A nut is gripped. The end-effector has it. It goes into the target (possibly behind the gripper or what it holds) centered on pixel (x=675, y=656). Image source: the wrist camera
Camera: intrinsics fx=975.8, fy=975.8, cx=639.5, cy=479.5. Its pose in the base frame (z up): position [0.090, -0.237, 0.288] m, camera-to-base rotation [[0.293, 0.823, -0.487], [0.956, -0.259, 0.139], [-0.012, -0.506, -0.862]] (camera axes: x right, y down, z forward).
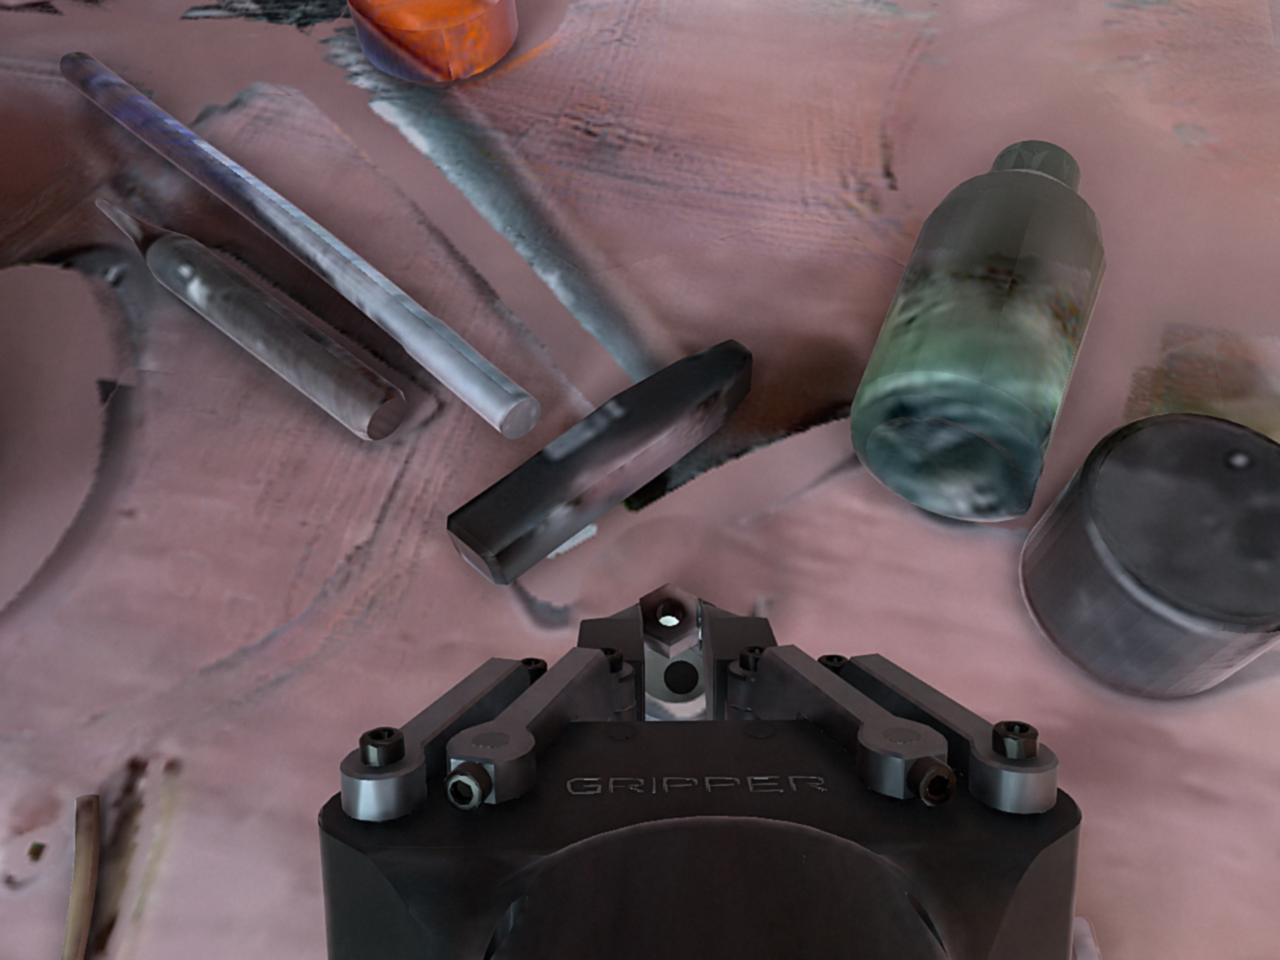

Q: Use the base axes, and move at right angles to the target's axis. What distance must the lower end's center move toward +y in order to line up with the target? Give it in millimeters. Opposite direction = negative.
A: 3

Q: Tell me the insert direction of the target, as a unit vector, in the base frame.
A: [0.00, 0.00, -1.00]

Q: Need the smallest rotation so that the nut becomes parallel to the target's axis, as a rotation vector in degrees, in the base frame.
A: [0, 0, 0]

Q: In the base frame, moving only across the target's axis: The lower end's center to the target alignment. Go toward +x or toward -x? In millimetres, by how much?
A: 2 mm -x

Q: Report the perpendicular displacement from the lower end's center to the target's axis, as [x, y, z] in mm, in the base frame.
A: [-2.2, 3.0, 0.0]

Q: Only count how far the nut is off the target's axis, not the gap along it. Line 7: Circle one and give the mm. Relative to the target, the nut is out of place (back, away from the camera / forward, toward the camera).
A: Forward, toward the camera, 3 mm

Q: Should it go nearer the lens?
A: No
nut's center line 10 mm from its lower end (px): (669, 612)
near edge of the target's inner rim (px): (673, 703)
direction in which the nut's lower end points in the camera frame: [0.01, 0.51, 0.86]
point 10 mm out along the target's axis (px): (676, 643)
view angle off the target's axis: 20°
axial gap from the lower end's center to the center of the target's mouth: 27 mm
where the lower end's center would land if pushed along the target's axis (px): (667, 667)
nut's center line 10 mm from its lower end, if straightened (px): (669, 612)
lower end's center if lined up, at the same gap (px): (677, 617)
